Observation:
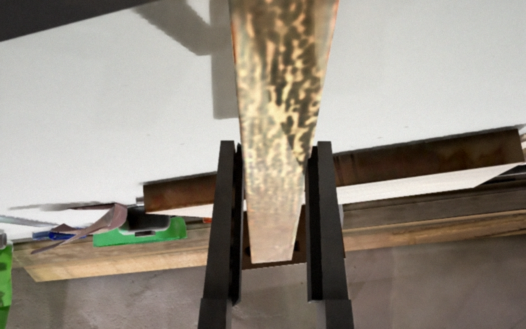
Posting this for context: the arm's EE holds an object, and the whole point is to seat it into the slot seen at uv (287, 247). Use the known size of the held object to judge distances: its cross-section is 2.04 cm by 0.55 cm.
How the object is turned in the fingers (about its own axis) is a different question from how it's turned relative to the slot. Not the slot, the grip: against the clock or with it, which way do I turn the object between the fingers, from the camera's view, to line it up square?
with
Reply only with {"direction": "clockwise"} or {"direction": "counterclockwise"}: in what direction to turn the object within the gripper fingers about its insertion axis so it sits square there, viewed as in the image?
{"direction": "clockwise"}
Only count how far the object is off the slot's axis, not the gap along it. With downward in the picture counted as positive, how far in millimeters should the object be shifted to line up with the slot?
-2 mm
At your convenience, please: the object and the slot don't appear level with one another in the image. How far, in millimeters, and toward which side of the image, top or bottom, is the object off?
Toward the bottom, 2 mm
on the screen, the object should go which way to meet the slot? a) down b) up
b
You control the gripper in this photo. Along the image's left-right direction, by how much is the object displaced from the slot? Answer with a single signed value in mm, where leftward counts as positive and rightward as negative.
+17 mm
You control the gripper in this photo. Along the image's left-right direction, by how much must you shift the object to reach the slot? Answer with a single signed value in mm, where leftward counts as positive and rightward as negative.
-17 mm
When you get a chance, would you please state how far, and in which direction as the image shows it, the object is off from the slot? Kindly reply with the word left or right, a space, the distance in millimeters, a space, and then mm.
left 17 mm
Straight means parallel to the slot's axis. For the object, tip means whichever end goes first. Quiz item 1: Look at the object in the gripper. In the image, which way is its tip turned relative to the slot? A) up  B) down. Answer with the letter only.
B
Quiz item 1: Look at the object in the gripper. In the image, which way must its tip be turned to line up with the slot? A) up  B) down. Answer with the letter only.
A
